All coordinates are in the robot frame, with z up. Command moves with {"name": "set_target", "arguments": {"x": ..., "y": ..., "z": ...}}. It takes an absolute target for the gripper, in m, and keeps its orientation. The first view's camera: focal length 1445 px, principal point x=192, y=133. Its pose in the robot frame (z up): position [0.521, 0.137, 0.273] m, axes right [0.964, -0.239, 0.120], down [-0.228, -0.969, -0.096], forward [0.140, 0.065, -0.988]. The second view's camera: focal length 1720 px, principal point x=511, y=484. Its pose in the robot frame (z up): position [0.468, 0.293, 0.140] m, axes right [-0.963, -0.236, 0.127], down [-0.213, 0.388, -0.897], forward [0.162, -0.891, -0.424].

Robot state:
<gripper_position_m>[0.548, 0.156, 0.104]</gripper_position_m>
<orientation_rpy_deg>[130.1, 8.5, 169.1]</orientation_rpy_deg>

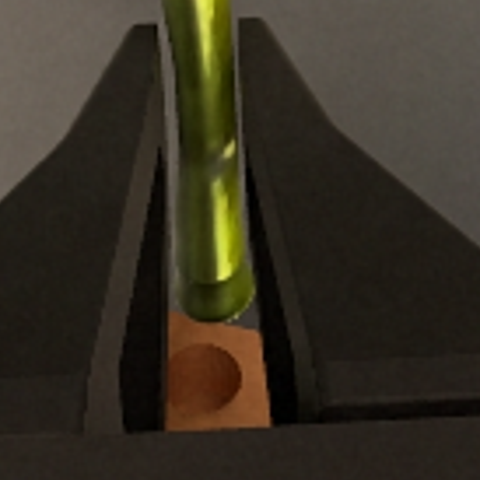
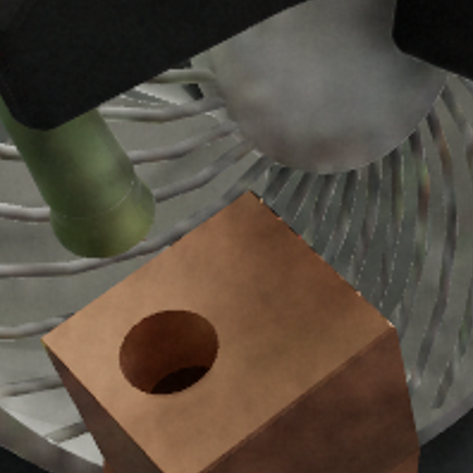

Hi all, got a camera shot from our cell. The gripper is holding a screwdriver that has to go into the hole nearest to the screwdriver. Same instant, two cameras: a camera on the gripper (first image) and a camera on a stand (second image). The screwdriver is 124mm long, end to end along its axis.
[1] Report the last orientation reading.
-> [130.1, 8.5, 169.1]

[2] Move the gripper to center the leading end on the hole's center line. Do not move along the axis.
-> {"name": "set_target", "arguments": {"x": 0.546, "y": 0.158, "z": 0.103}}

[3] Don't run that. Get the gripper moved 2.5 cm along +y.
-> {"name": "set_target", "arguments": {"x": 0.548, "y": 0.181, "z": 0.104}}
